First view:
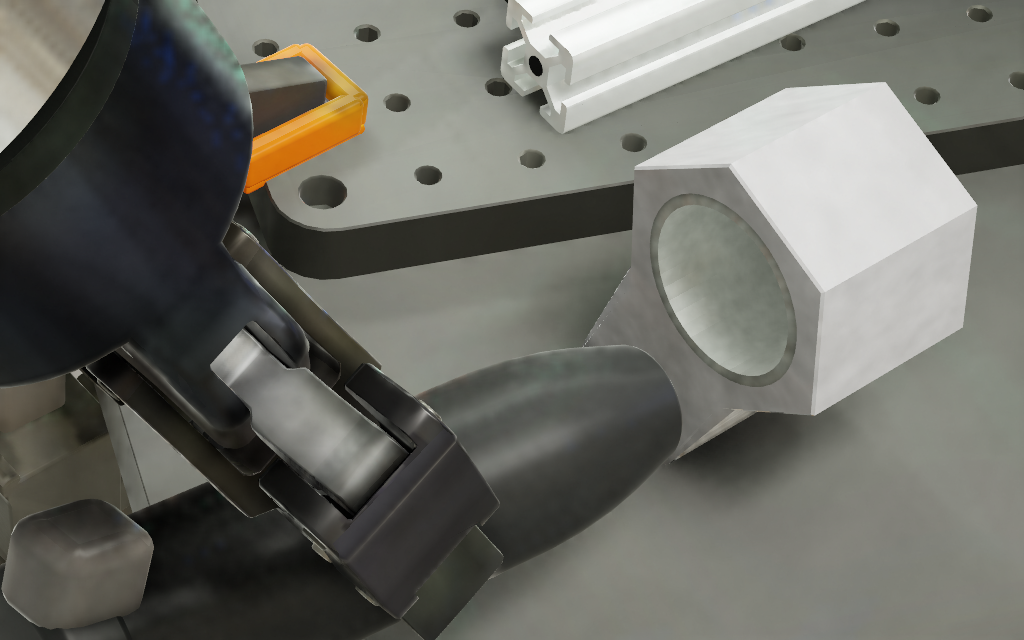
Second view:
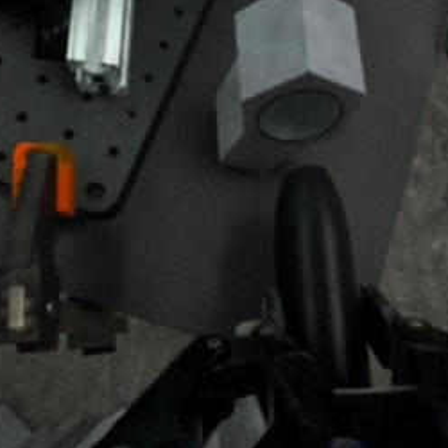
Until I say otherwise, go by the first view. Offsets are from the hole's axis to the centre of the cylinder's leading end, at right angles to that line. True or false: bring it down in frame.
False
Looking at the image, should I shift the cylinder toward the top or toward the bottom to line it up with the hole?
Shift it toward the top of the image.
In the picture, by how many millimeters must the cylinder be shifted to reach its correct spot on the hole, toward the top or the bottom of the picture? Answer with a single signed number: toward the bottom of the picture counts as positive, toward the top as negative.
-12 mm
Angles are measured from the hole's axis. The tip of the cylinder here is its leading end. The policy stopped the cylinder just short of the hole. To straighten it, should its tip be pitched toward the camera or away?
Its tip should be pitched toward the camera.
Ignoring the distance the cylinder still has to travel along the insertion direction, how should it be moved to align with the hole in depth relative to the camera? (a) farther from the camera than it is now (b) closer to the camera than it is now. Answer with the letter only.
b
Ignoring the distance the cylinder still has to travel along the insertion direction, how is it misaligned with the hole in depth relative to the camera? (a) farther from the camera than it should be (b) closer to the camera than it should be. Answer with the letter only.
a
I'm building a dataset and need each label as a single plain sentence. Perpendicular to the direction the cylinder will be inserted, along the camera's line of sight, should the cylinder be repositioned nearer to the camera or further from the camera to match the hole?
It should be repositioned nearer to the camera.
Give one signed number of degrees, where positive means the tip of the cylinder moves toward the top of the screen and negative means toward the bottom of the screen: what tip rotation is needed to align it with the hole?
5
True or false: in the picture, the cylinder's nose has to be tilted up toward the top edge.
True
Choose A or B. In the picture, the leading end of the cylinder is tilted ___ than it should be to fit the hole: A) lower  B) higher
A
